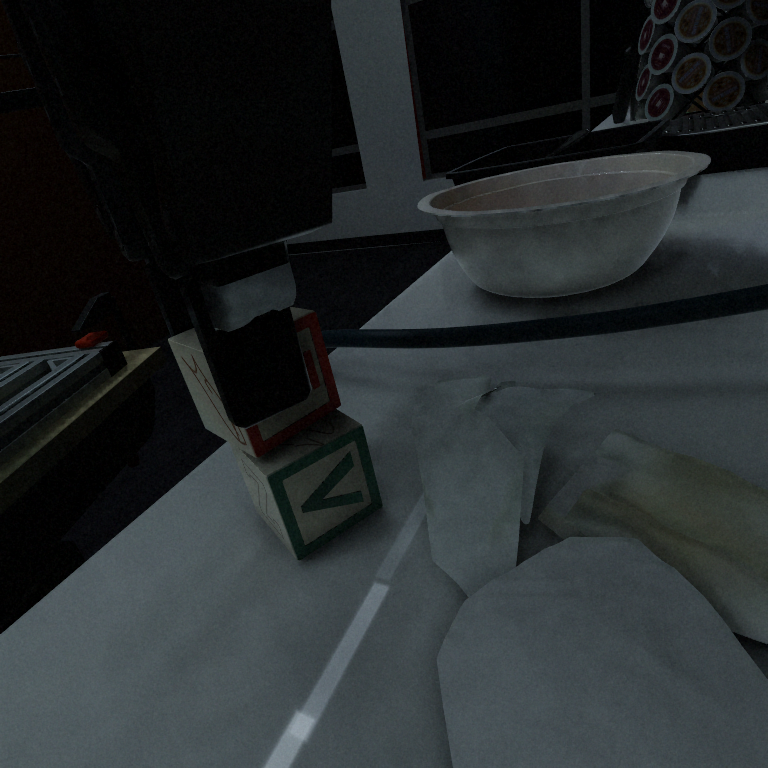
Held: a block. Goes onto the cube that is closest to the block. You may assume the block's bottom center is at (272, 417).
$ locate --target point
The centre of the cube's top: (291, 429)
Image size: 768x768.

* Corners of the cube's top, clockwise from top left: (224, 434), (311, 392), (363, 424), (265, 477)
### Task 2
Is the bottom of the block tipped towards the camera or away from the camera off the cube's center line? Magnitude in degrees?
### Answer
0°
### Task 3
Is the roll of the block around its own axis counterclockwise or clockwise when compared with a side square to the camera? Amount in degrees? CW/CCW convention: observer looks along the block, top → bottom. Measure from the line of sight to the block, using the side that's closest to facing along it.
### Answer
24° counterclockwise
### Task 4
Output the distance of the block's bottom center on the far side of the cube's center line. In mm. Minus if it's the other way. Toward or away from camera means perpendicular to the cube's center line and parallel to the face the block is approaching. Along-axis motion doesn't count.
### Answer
7.9
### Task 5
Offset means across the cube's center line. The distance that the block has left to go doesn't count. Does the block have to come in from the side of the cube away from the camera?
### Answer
Yes
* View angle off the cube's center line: 61°
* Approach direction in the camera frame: [0.19, 0.87, 0.45]
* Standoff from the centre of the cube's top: 1.7 mm
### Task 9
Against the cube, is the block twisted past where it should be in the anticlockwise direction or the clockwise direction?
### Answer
anticlockwise
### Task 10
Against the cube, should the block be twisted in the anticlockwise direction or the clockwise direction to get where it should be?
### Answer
clockwise
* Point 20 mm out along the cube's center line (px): (271, 367)
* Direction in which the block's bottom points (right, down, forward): [0.20, 0.87, 0.44]
